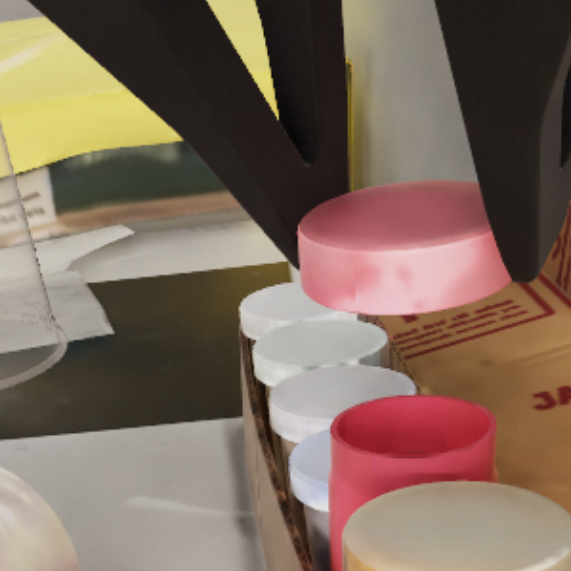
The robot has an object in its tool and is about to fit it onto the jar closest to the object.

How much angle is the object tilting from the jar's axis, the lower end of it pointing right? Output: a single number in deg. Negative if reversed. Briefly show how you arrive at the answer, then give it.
Lower end at (408, 275)
10 mm back along its center line: (407, 204)
If it were straight, that would be at (409, 203)
The difference has a component of 2.1 px left
At about 7.43 px/mm, that's 2.1 / 7.43 = 0.3 mm
Its upper end leans asin(0.3 / 10) = 2° that way, so its lower end points right
Answer: +2
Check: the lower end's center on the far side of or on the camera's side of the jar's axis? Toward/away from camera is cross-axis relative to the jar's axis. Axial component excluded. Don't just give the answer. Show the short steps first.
Lower end at (408, 275), jar at (412, 425)
Gap along the axis ≈ 23.9 mm
Pushed straight on, it lands at (406, 430)
Its miss has a component of 5.5 px towards the camera
Scale that way ≈ 2.59 px/mm
Offset = 5.5 / 2.59 = 2.1 mm
Answer: Camera's side
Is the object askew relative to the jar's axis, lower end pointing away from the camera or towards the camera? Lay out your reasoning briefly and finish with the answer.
Lower end at (408, 275)
10 mm back along its center line: (407, 204)
If it were straight, that would be at (409, 203)
The difference has a component of 1.0 px towards the camera
At about 1.85 px/mm, that's 1.0 / 1.85 = 0.5 mm
Its upper end leans asin(0.5 / 10) = 3° that way, so its lower end points away from the camera
Answer: Away
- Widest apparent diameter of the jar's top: 167 px
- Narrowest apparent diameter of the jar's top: 64 px
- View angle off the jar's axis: 67°
